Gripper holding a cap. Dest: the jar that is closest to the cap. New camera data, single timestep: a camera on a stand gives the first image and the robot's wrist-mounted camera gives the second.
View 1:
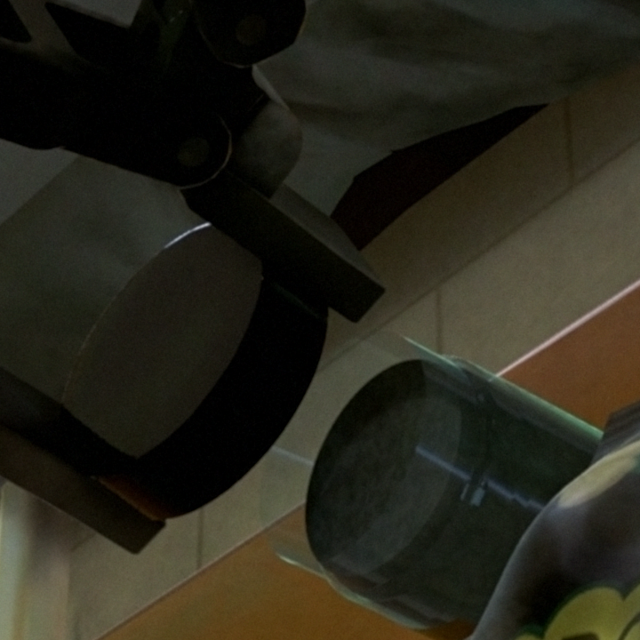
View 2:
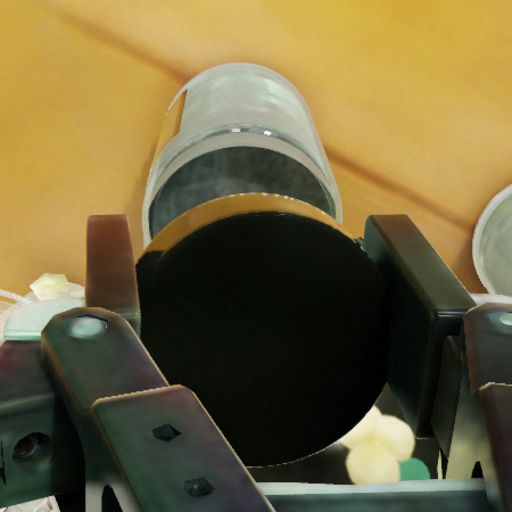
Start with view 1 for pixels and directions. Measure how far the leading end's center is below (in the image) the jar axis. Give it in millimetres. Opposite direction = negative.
0.4

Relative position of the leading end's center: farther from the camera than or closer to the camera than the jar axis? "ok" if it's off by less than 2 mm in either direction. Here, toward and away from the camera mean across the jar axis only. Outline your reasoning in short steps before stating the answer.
View 1: leading end at (221, 390), jar at (380, 466)
View 2: leading end at (249, 317), jar at (241, 228)
Let g be the gap along the axis, d the offset away from view 1's camera, and s the offset downward in view 1
s ≈ 0.4 mm
In view 1 it looks 26.1 mm out along the axis: 0.83 g + 0.55 d = 26.1
In view 2 it looks 15.4 mm out along the axis: 0.33 g - 0.91 d + 0.25 s = 15.4
Solving: g = 34.3 mm, d = -4.4 mm
Final answer: closer

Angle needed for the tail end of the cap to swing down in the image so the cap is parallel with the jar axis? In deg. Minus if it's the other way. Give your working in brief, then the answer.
Leading end at (221, 390)
10 mm back along its center line: (173, 355)
If it were straight, that would be at (168, 364)
The difference has a component of 9.9 px up in the image
At about 6.81 px/mm, that's 9.9 / 6.81 = 1.5 mm
Its tail end leans asin(1.5 / 10) = 9° that way, so its leading end points down in the image
Final answer: 9
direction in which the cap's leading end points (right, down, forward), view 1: [0.72, 0.50, 0.48]
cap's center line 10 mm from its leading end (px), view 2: (259, 338)
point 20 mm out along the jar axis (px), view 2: (243, 263)
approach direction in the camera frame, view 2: [0.08, -0.33, 0.94]
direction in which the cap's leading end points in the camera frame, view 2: [-0.05, -0.28, 0.96]
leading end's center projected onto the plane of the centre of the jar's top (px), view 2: (246, 248)
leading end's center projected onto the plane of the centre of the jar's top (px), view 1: (393, 475)

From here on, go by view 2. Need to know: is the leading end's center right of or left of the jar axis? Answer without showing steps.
right

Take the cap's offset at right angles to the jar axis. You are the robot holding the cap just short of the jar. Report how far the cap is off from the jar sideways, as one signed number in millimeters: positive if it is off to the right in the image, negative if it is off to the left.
+0.8 mm

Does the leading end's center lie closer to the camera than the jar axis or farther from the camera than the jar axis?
farther

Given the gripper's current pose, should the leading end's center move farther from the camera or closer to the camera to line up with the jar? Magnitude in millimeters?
closer, 4.4 mm
